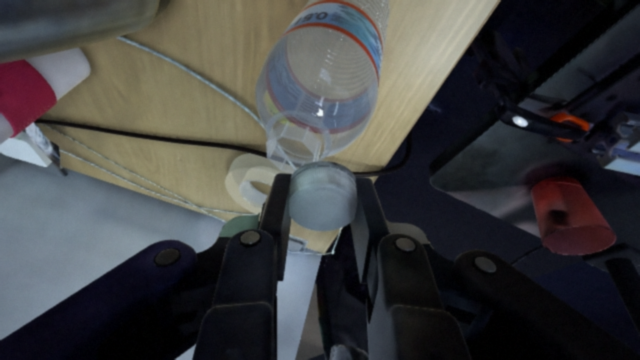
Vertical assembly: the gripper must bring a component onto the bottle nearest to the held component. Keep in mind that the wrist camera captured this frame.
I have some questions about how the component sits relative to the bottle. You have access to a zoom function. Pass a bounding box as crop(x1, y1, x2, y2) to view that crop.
crop(240, 80, 430, 270)
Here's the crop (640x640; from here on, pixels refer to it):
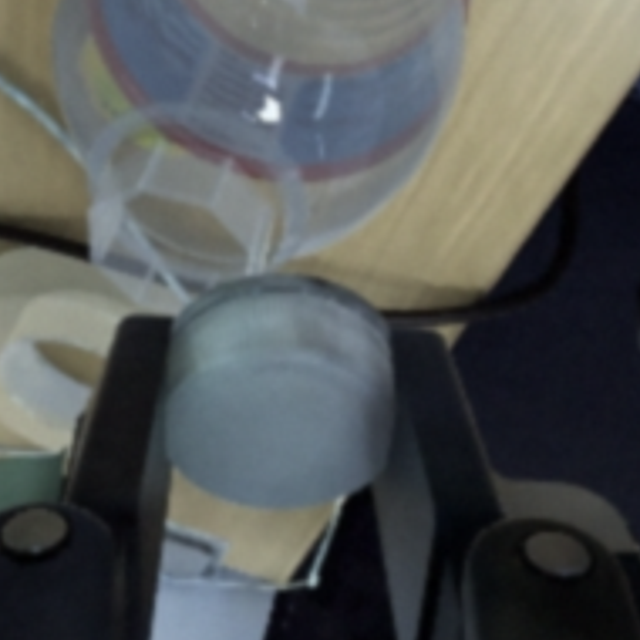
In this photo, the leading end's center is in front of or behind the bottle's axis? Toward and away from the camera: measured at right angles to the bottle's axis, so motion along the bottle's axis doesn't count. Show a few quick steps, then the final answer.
Leading end at (279, 364), bottle at (172, 256)
Gap along the axis ≈ 8.9 mm
Pushed straight on, it lands at (293, 312)
Its miss has a component of 12.2 px away from the viewer
Scale that way ≈ 5.24 px/mm
Offset = 12.2 / 5.24 = 2.3 mm
So: behind
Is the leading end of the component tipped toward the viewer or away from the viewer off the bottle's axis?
away
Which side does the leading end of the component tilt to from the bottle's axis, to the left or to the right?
left
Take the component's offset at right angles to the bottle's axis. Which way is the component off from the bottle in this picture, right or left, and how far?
Right, 17.0 mm
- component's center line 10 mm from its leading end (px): (280, 424)
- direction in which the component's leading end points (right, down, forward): [0.00, -0.67, 0.74]
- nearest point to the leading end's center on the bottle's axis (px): (151, 307)
